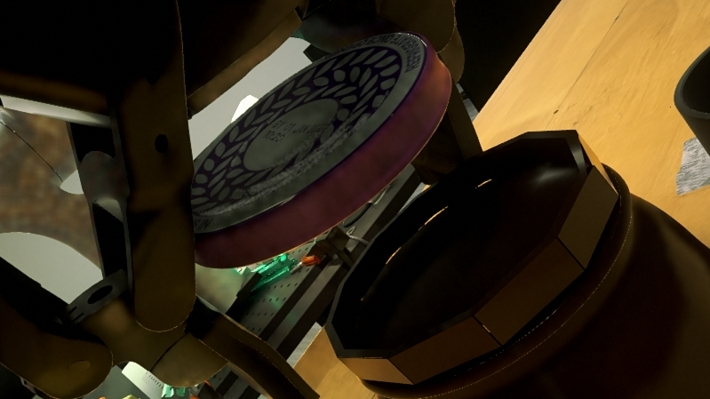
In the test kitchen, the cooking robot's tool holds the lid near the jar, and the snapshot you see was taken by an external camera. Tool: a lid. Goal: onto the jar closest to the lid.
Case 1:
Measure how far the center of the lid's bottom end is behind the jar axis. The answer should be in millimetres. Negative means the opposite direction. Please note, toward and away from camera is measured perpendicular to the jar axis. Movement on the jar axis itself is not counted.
17.2
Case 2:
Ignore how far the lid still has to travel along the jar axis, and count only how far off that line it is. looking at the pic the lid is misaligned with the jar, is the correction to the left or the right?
to the right
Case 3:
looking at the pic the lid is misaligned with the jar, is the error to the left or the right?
to the left
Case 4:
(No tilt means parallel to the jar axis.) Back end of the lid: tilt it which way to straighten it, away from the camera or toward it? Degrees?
Away from the camera, 16°
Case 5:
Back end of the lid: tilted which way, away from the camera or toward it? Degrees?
Toward the camera, 16°
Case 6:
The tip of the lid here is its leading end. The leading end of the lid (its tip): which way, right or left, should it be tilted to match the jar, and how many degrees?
Right, 9°
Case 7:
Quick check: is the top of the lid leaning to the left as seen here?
No.
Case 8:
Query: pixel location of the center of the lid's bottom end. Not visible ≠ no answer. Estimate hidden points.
(304, 155)
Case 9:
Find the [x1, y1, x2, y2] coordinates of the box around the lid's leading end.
[185, 58, 451, 270]
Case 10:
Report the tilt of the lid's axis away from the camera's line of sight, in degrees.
68
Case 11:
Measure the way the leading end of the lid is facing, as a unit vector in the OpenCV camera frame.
[0.55, 0.67, 0.49]
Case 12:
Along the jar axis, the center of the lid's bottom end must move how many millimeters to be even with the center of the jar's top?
28.0 mm
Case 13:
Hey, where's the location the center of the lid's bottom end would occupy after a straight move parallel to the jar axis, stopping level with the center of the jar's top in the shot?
(388, 242)
